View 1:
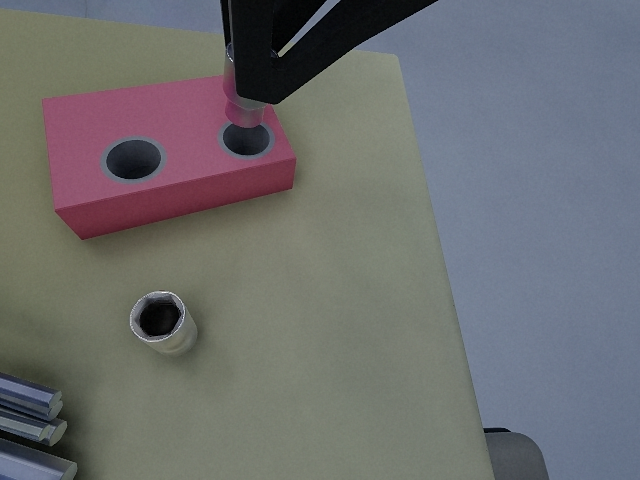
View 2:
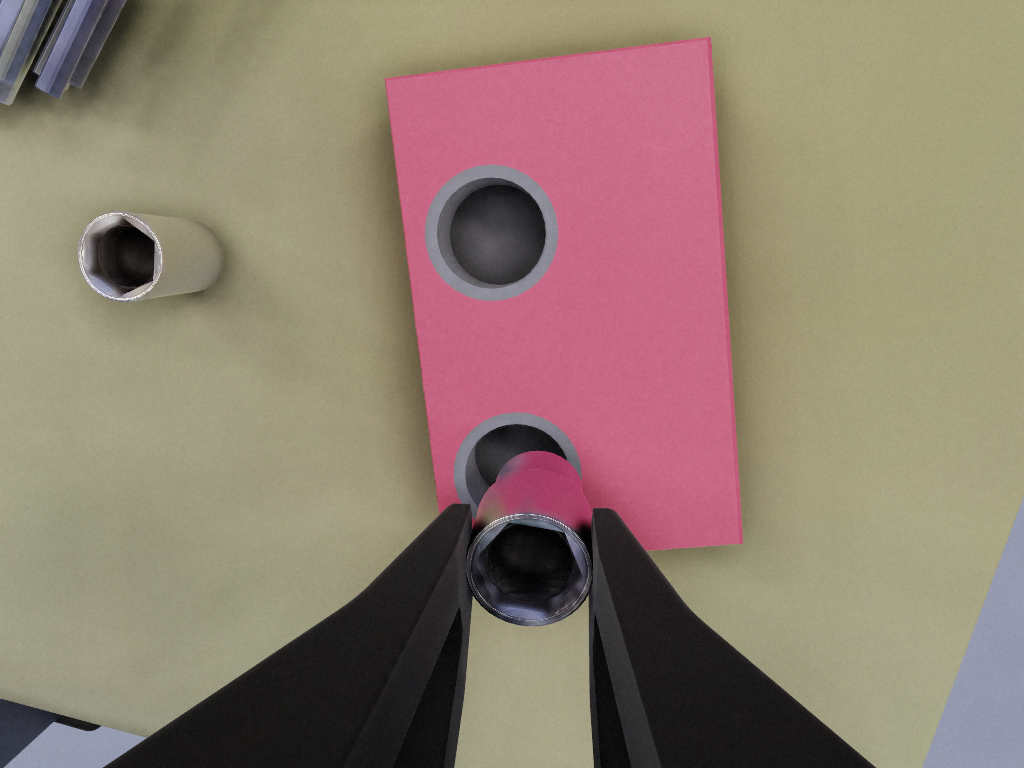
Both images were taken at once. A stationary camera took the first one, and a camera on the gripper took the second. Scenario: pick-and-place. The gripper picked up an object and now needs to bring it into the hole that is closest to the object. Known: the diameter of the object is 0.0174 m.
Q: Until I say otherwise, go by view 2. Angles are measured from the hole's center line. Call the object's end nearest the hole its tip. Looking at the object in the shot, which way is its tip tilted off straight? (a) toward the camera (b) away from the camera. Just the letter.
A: a
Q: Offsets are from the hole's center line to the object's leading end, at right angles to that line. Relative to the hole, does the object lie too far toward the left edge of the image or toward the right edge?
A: It lies too far toward the right edge.
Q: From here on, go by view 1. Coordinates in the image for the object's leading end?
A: [244, 114]
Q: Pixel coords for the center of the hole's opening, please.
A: [246, 137]
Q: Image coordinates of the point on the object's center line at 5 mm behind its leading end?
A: [245, 103]
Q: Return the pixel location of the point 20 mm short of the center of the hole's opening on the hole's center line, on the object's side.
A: [244, 96]
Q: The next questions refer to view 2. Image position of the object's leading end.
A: [538, 490]
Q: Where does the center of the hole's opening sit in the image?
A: [517, 475]
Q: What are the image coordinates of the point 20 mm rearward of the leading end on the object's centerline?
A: [530, 553]
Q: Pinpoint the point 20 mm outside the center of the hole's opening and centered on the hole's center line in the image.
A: [508, 512]
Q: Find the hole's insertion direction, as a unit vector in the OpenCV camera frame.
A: [0.07, -0.16, 0.98]
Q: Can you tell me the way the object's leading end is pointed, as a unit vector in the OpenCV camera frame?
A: [0.09, -0.31, 0.95]
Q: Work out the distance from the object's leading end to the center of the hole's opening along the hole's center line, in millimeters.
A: 8.2 mm
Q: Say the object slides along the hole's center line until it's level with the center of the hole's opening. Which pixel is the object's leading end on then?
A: [540, 476]
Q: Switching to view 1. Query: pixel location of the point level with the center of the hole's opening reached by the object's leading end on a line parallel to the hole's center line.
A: [244, 130]
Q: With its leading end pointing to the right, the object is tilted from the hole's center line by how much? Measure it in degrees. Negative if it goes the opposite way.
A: -9
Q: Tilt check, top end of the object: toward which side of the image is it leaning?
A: Right
